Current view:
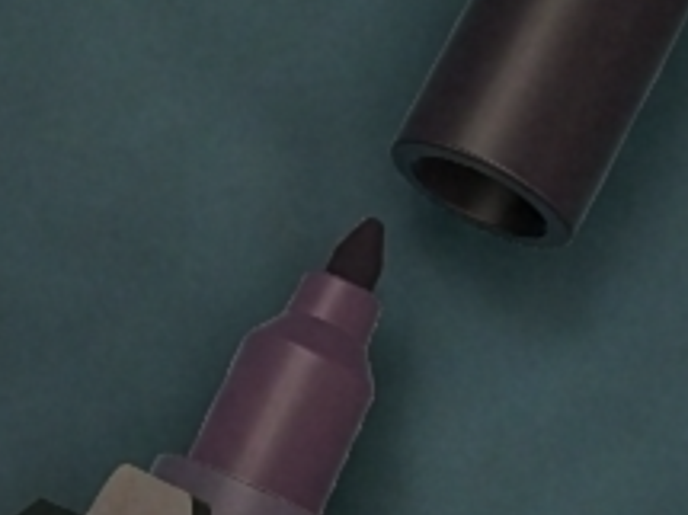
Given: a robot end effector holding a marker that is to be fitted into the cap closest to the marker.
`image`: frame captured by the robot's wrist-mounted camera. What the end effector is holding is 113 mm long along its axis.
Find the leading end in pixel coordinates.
(376, 219)

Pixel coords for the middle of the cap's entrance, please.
(479, 197)

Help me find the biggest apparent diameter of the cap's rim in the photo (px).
145

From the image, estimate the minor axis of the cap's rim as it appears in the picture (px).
44

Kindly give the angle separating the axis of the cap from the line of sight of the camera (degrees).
73

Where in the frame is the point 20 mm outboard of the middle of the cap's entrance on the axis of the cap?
(371, 402)

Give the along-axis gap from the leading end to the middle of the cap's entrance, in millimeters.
6.9

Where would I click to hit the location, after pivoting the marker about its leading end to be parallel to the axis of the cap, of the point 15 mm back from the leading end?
(292, 377)

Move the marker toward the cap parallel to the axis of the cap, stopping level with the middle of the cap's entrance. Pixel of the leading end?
(414, 147)

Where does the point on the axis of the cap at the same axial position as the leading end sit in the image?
(441, 268)

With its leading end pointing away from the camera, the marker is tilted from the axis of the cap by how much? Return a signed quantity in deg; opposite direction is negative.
1

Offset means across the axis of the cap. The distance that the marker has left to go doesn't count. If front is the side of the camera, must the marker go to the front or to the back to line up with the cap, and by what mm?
To the back, 3.8 mm.

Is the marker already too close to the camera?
Yes

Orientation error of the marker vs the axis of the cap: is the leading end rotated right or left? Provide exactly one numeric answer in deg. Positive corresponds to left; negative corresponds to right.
3

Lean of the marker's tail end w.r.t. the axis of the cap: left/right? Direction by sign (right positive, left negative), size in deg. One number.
3
